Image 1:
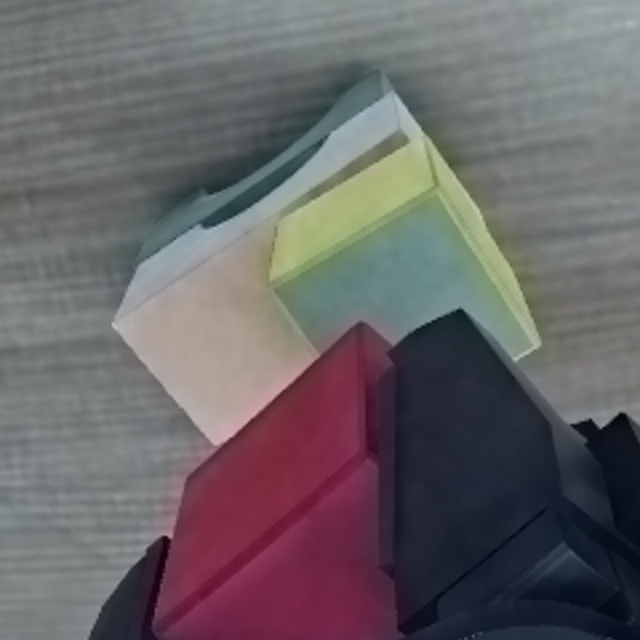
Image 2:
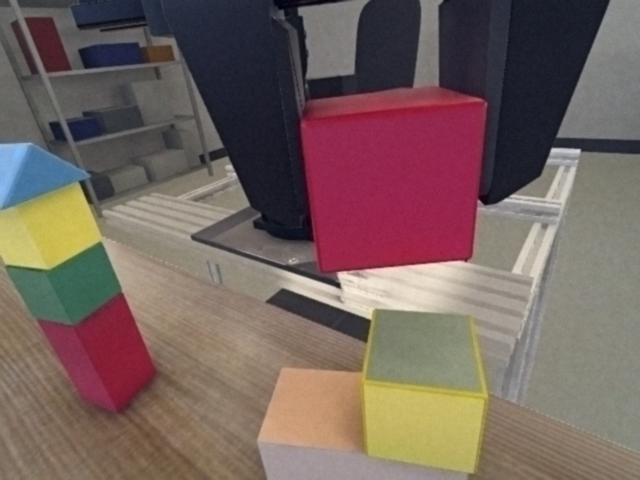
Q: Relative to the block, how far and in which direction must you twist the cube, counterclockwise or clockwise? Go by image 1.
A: Twist it 14° clockwise.
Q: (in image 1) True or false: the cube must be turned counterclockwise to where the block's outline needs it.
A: False
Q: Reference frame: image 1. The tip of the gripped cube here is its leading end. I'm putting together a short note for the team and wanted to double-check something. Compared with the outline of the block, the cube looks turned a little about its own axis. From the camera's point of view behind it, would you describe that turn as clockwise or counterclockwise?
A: Counterclockwise
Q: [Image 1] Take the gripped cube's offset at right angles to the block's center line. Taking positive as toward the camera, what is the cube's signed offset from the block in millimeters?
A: -5.1 mm
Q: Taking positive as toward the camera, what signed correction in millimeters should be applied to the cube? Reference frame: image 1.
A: +5.1 mm
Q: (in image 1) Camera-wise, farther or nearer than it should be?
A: Farther
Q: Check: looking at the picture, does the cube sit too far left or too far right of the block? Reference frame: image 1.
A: Too far left
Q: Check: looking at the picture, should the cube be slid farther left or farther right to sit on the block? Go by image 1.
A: Farther right
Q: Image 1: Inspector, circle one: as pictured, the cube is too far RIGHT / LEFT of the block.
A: Left
